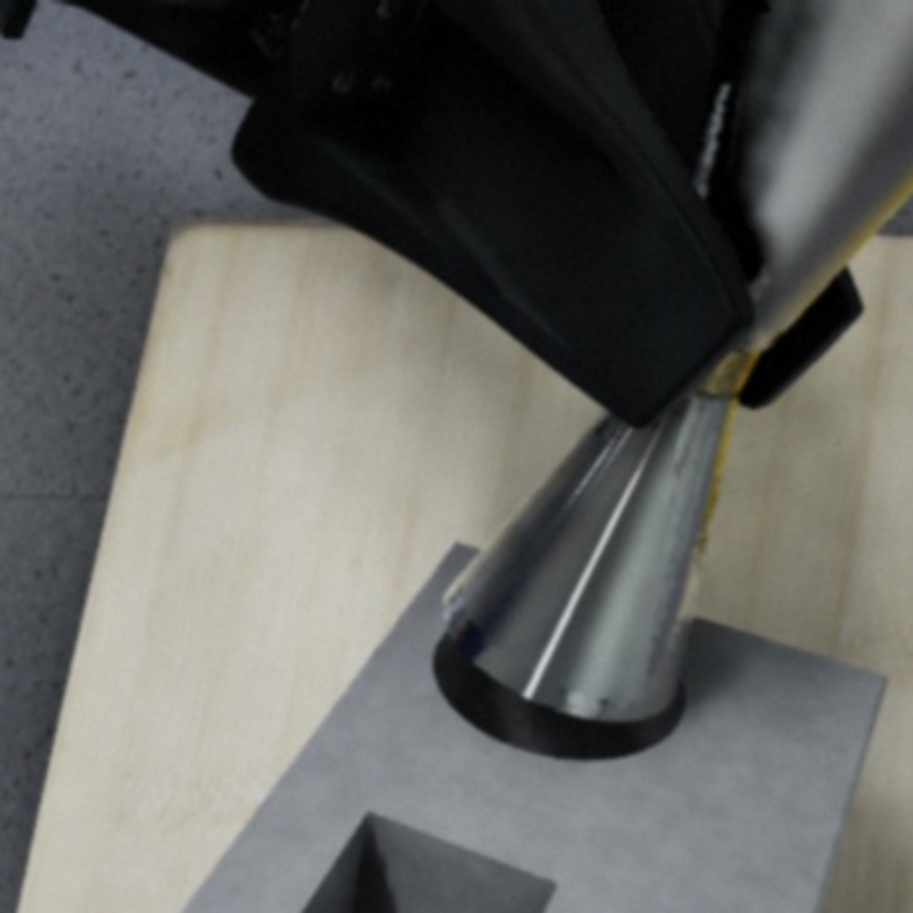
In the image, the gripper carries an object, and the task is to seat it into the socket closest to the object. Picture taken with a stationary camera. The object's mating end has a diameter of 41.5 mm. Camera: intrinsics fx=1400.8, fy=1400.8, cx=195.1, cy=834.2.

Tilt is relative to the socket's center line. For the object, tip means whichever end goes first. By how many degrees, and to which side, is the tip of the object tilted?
10° to the left

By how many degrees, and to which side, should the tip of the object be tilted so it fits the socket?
10° to the right

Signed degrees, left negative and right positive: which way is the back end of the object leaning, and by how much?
+10°

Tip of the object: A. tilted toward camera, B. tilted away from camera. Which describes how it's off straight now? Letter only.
A

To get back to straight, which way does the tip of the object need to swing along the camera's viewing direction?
Away from the camera

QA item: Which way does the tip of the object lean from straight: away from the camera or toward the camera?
The tip leans 6° toward the camera.

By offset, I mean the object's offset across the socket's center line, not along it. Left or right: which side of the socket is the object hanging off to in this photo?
left

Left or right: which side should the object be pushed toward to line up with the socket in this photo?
right

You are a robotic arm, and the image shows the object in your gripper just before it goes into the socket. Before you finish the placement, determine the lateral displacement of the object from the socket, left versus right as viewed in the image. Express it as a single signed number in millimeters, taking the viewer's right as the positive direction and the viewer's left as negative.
-1 mm

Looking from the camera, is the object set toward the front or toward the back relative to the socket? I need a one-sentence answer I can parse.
It is set toward the back.
